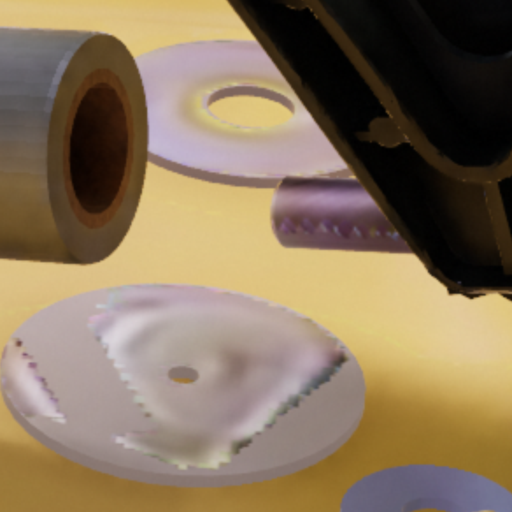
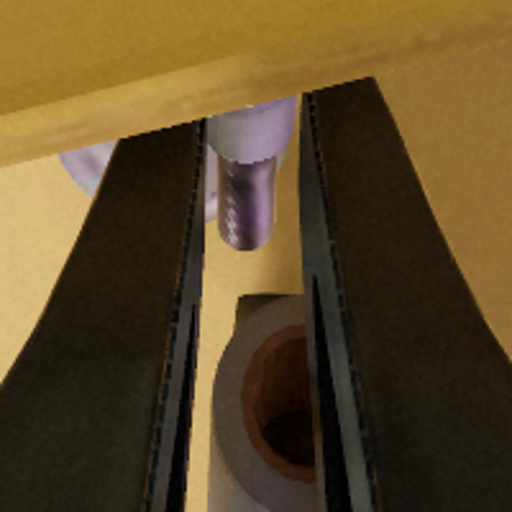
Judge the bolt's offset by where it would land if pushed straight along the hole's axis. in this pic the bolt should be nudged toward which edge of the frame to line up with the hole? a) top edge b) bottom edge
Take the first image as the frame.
a

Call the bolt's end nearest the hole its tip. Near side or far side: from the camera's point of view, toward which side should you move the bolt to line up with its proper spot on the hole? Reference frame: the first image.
Near side

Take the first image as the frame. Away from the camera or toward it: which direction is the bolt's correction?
Toward the camera.
